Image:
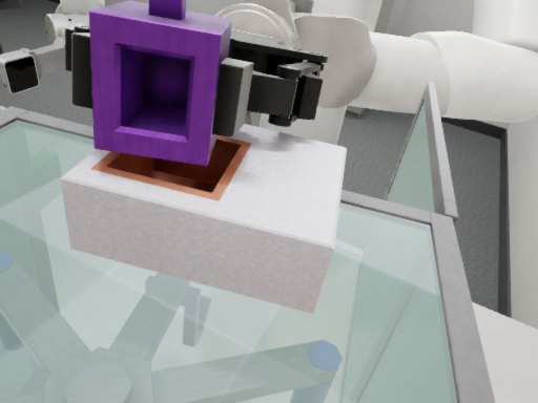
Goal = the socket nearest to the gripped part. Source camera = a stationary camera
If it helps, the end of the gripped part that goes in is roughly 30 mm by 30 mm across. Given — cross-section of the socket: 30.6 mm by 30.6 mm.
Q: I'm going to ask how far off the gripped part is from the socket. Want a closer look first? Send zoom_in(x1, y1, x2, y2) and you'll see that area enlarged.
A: zoom_in(10, 0, 330, 320)
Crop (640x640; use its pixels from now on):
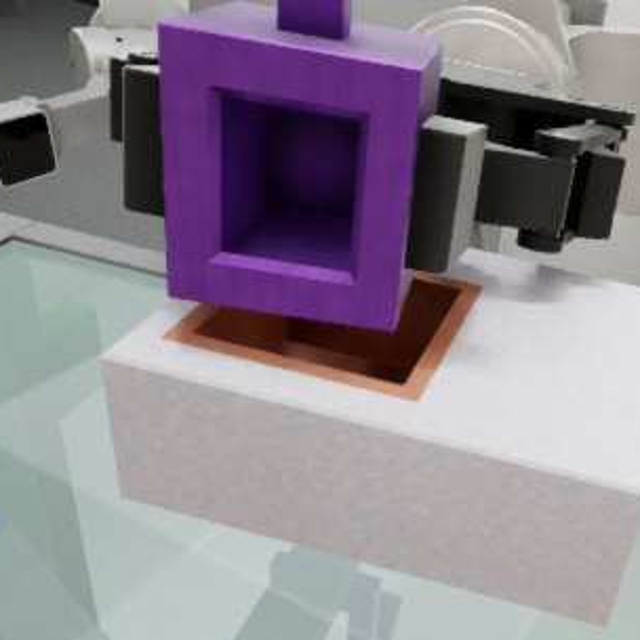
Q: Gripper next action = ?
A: Tilt the gripped part's back end 5 deg to the near side, pivoting on its lower end. Turn it 10 deg clockwise, as seen from its back end. Move the gripped part 4.7 mm right and 1.5 mm to the near side. Then push it straight in.
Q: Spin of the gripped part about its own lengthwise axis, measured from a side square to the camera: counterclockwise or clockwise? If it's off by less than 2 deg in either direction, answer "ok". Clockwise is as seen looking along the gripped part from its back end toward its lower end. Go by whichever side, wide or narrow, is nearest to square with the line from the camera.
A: clockwise
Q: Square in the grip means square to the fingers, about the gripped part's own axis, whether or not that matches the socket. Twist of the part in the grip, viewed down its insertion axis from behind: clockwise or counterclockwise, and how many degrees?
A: Counterclockwise 7°
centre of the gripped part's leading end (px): (307, 275)
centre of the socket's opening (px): (338, 309)
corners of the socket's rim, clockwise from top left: (191, 333), (286, 247), (462, 289), (403, 385)
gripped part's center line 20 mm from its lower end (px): (313, 139)
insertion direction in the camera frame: [-0.15, 0.81, 0.57]
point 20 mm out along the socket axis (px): (343, 183)
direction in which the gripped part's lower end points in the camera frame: [-0.17, 0.86, 0.49]
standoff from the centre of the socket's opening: 4.7 mm
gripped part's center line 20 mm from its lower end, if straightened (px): (309, 143)
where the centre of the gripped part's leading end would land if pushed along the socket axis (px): (306, 303)
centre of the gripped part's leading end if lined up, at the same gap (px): (339, 282)
